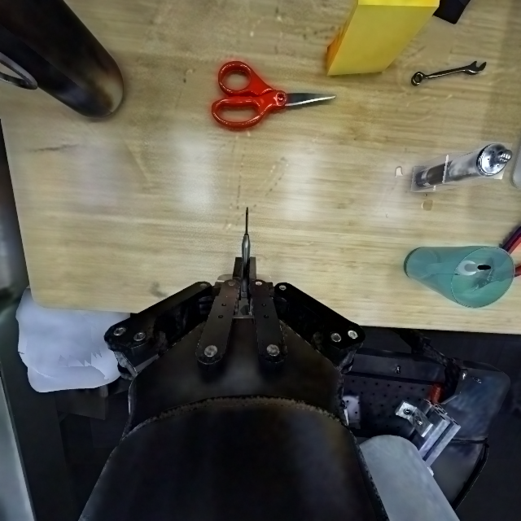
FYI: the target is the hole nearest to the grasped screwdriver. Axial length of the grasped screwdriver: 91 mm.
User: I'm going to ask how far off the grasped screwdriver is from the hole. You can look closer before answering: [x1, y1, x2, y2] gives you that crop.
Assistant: [190, 240, 290, 340]
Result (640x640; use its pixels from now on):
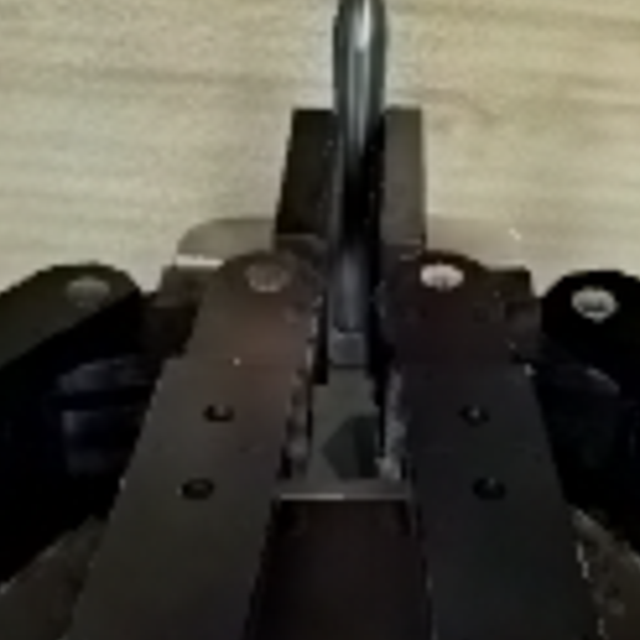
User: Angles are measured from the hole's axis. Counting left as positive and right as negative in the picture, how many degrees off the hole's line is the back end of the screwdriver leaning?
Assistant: -8°
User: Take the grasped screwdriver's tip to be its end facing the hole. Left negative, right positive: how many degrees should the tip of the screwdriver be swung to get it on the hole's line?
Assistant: 8°
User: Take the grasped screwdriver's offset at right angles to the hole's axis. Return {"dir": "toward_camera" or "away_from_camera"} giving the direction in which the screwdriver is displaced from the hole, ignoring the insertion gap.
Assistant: {"dir": "away_from_camera"}
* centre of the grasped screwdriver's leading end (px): [351, 355]
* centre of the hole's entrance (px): [371, 445]
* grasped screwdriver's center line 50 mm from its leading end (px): [359, 82]
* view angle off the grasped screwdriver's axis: 49 degrees
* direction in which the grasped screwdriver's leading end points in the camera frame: [-0.07, 0.86, 0.50]
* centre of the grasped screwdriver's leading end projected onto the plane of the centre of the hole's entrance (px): [362, 422]
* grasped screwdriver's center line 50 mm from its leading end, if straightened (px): [307, 85]
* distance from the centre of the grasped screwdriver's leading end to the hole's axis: 5.6 mm
